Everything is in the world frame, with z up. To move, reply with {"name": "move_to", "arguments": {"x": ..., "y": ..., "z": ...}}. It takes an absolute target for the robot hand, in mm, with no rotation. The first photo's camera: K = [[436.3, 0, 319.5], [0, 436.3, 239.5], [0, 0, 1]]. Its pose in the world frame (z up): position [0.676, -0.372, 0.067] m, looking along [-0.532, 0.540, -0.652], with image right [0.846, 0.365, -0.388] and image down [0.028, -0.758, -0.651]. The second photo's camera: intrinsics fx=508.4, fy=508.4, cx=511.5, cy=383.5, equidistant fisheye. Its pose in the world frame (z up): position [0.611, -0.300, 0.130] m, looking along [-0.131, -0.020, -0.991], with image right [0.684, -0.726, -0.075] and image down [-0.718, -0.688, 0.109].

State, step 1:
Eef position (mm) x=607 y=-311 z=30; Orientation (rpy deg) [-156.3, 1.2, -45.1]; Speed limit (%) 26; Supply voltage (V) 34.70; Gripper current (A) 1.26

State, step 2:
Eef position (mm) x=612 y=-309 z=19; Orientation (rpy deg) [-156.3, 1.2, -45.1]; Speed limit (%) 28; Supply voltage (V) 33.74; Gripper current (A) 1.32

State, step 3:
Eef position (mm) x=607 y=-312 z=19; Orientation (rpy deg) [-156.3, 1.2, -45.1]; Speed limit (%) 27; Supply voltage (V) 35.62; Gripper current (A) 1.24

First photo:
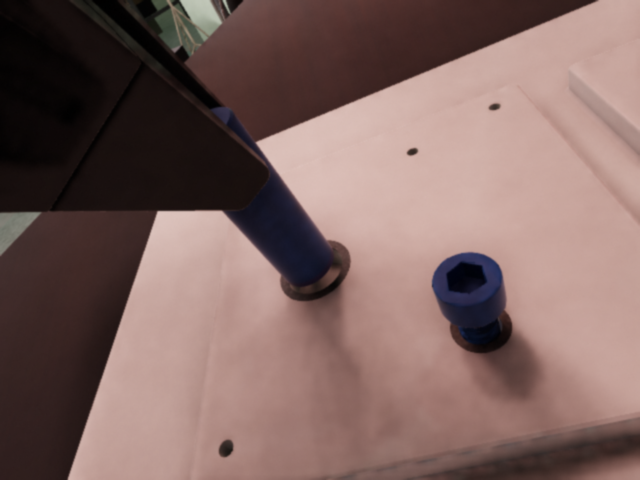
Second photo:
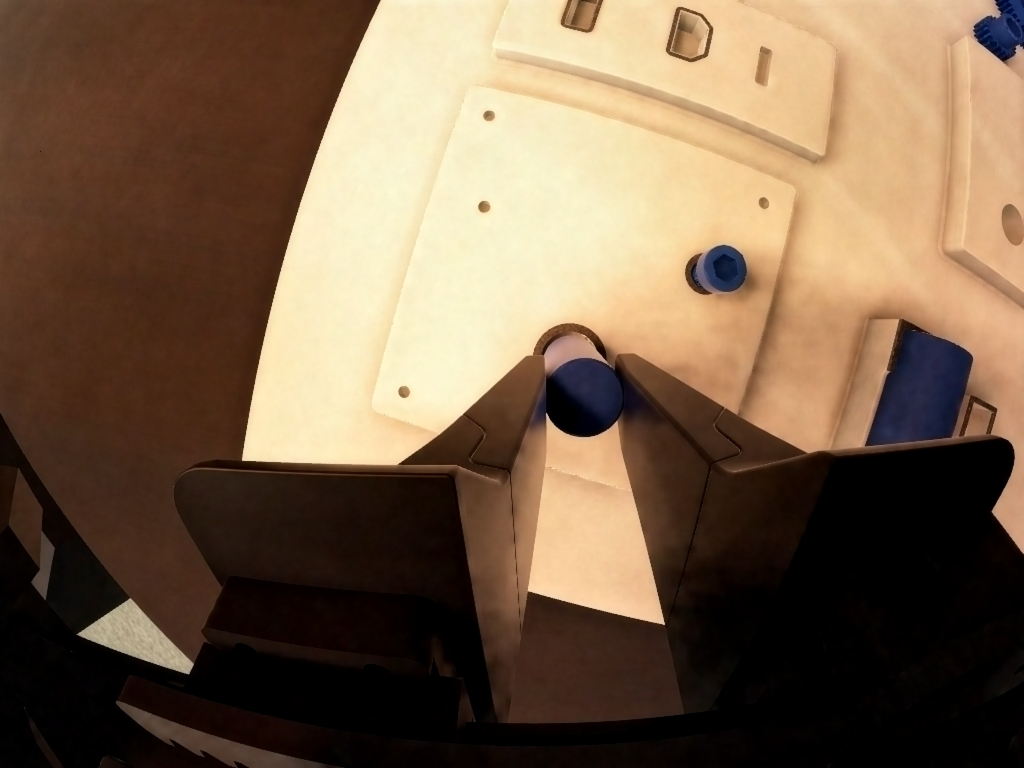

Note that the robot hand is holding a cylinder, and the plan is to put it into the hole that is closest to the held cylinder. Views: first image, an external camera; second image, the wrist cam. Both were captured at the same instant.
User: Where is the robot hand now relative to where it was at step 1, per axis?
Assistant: x=0 y=-1 z=-11

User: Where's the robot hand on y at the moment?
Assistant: -312
